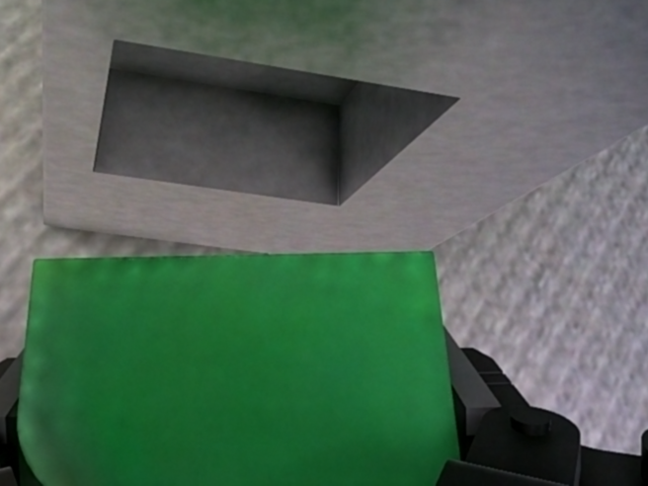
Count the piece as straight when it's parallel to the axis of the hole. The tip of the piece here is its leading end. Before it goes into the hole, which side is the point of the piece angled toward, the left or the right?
It's angled toward the left.
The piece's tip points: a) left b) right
a
